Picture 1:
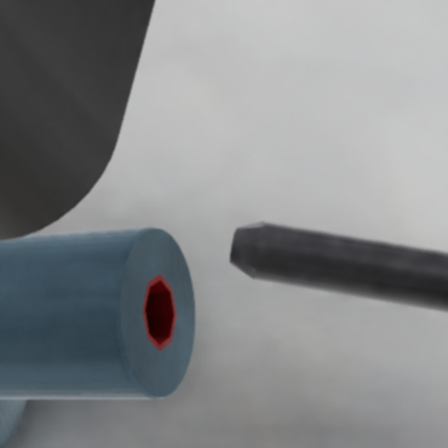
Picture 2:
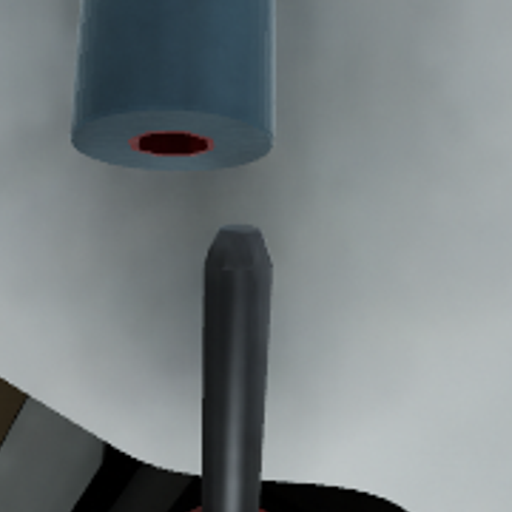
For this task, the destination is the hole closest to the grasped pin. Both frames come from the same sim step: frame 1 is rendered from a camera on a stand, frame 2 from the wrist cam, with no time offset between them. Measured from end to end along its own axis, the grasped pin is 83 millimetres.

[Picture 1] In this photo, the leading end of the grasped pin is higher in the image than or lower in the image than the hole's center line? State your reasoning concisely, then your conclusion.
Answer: Leading end at (232, 245), hole at (160, 312)
Gap along the axis ≈ 11.4 mm
Pushed straight in, it lands at (161, 249)
Its miss has a component of 62.9 px up in the image
Scale that way ≈ 6.8 px/mm
Offset = 62.9 / 6.8 = 9.2 mm
Answer: higher
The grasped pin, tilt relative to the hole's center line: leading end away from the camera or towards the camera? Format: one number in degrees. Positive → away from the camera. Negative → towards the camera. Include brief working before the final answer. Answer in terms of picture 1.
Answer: If it were straight, the grasped pin would be seen about 67° from end-on
It's seen about 88° from end-on
Its tail end leans 88 - 67 = 21° away from the camera, so its leading end points towards the camera
Answer: -21
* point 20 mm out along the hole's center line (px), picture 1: (288, 308)
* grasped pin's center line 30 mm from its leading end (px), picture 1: (440, 280)
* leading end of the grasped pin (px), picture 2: (239, 227)
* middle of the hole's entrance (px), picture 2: (171, 144)
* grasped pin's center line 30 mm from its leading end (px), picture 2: (232, 449)
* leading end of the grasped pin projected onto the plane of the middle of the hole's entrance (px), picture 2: (241, 136)
